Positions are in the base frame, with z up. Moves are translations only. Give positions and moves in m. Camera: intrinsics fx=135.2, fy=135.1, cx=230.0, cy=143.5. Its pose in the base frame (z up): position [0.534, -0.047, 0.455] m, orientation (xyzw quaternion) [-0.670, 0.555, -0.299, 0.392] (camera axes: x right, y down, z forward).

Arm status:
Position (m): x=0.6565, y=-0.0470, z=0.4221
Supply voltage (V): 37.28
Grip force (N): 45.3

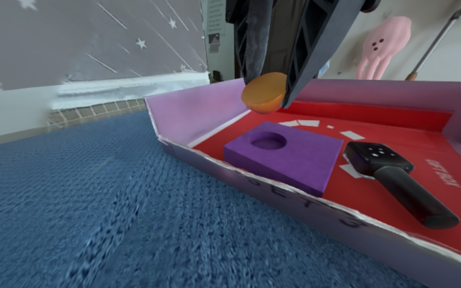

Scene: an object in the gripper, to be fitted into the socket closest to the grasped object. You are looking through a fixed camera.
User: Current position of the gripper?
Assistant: x=0.6565, y=-0.0470, z=0.4221
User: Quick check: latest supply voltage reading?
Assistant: 37.28 V
